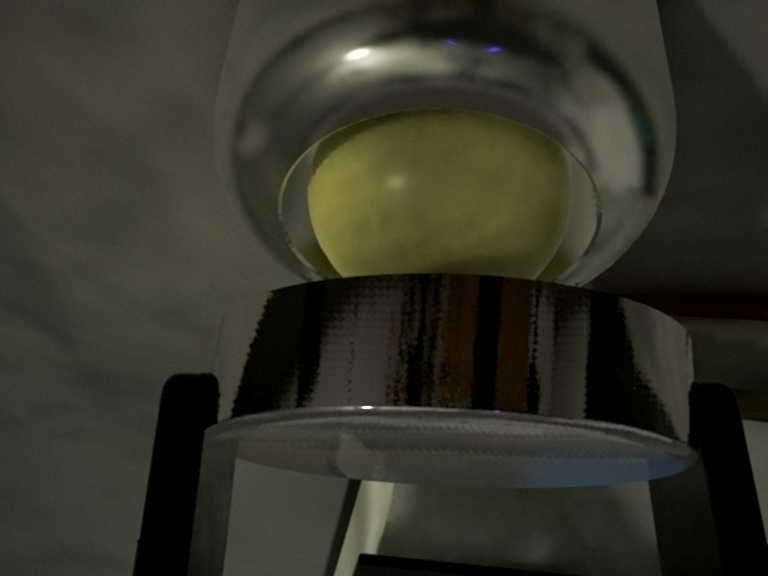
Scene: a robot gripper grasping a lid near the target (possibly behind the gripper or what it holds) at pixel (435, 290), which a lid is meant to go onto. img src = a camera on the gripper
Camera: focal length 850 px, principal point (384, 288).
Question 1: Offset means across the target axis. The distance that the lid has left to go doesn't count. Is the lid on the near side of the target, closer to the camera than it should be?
Yes

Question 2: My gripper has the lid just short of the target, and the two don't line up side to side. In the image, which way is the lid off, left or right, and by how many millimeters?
Right, 2.1 mm

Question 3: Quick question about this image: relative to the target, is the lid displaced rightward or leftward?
It's displaced rightward.

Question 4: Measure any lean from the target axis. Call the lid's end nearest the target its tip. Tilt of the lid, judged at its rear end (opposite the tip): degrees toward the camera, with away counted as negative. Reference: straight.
-15°
